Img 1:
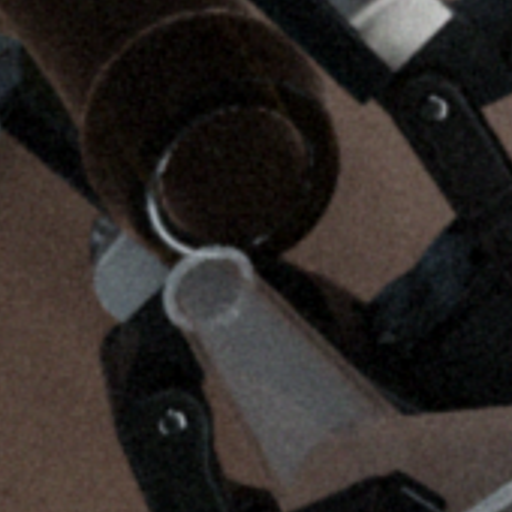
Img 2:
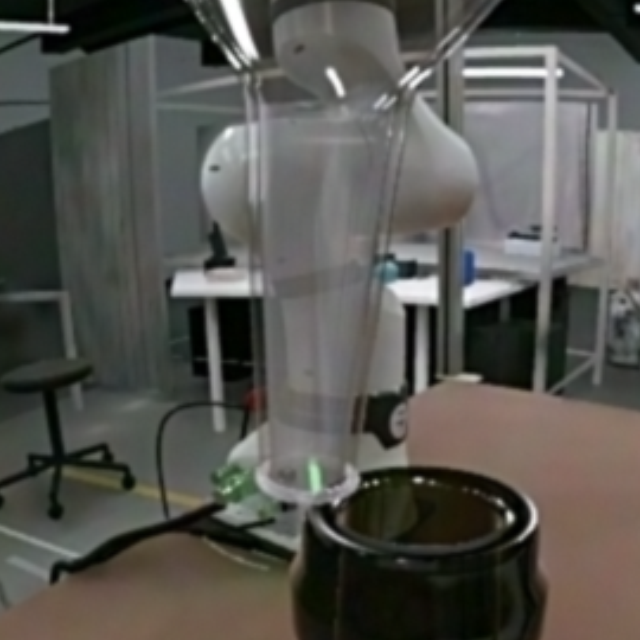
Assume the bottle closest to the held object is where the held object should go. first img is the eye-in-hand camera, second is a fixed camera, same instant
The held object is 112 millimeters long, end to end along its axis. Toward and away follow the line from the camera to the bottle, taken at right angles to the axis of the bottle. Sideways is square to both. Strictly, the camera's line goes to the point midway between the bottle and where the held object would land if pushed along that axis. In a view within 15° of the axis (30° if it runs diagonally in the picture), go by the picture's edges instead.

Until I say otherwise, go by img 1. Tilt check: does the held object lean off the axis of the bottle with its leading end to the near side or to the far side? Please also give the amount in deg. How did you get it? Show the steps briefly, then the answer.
Leading end at (207, 286)
30 mm back along its center line: (303, 413)
If it were straight, that would be at (284, 428)
The difference has a component of 2.2 px to the near side
At about 6.55 px/mm, that's 2.2 / 6.55 = 0.3 mm
Its tail end leans asin(0.3 / 30) = 1° that way, so its leading end points to the far side
So: 1 deg to the far side
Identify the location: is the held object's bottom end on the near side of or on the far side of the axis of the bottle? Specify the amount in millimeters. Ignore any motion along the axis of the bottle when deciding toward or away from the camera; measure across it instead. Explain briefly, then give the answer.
Img 1: leading end at (207, 286), bottle at (238, 180)
Img 2: leading end at (307, 483), bottle at (421, 507)
Let g be the gap along the axis, d the offset away from img 1's camera, and s the offset to the right in img 1
s ≈ -10.1 mm
In img 1 it looks 9.3 mm out along the axis: 0.58 g + 0.82 d + 0.03 s = 9.3
In img 2 it looks 2.6 mm out along the axis: 0.91 g - 0.33 d - 0.23 s = 2.6
Solving: g = 3.6 mm, d = 9.1 mm
So: 9.1 mm to the far side
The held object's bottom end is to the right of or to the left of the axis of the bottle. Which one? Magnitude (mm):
10.1 mm left
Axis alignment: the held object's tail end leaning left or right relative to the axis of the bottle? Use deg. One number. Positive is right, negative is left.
5
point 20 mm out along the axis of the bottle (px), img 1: (290, 263)
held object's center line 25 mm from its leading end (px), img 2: (316, 272)
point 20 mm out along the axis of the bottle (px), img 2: (424, 344)
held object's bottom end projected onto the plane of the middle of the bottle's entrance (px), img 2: (308, 511)
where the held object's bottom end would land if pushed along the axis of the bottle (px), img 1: (198, 271)
